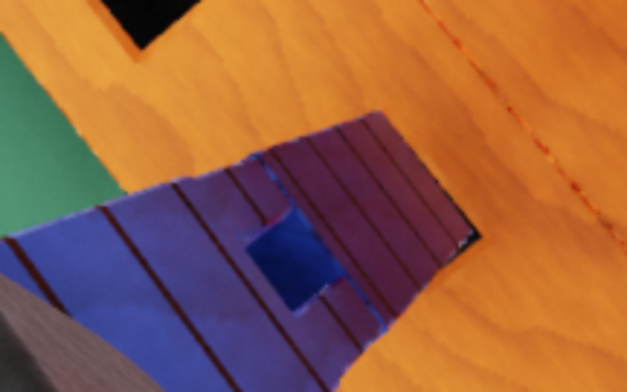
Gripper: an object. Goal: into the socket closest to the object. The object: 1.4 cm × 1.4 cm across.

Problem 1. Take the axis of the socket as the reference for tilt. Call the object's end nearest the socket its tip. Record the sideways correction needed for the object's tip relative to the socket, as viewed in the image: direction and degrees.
Right, 1.6°

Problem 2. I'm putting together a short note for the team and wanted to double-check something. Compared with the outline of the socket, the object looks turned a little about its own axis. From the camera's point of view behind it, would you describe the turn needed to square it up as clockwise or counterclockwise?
Counterclockwise

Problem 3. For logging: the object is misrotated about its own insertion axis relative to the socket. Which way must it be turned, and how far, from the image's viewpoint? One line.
counterclockwise 1.8 degrees

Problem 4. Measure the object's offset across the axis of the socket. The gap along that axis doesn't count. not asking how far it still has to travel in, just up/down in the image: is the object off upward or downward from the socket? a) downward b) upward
b

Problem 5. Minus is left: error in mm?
2 mm

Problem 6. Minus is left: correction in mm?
-2 mm
